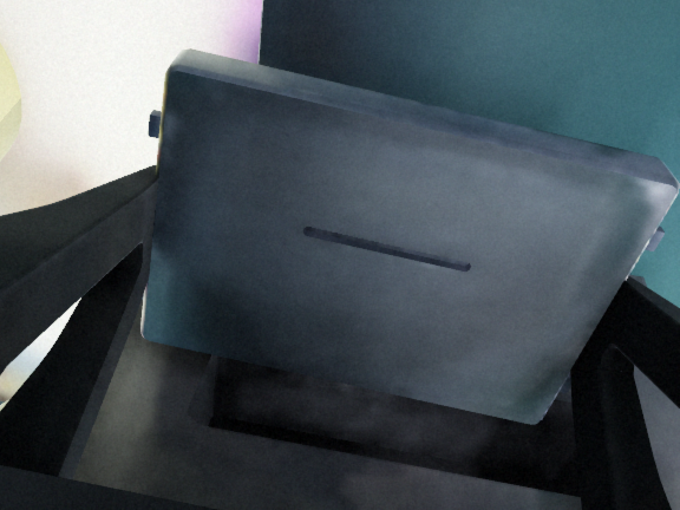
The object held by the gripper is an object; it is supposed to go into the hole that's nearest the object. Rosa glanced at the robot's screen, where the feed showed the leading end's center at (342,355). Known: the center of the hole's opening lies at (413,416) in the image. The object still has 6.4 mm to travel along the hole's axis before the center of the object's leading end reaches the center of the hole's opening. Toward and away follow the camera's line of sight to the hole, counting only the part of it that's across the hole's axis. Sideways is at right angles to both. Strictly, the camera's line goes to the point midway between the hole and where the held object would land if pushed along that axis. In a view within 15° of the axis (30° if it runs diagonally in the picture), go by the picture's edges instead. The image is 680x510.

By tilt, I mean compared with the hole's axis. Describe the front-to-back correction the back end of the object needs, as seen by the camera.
Leaning toward the camera

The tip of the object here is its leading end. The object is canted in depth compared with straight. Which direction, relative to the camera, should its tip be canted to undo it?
Away from the camera

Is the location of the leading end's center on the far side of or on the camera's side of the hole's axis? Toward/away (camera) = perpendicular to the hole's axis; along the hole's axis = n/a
Far side

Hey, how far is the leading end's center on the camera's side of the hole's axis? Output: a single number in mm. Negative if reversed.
-2.6

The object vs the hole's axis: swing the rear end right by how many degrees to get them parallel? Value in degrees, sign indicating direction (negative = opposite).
-0.7

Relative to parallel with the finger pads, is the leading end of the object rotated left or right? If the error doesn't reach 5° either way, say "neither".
neither

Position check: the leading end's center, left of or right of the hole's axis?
Left

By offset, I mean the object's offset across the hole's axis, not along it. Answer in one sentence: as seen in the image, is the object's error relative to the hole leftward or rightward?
Its error is leftward.
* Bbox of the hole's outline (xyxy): [190, 340, 639, 501]
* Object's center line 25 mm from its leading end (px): (374,257)
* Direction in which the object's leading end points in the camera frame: [-0.20, 0.81, 0.55]
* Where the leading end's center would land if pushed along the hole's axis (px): (337,374)
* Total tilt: 8.0°
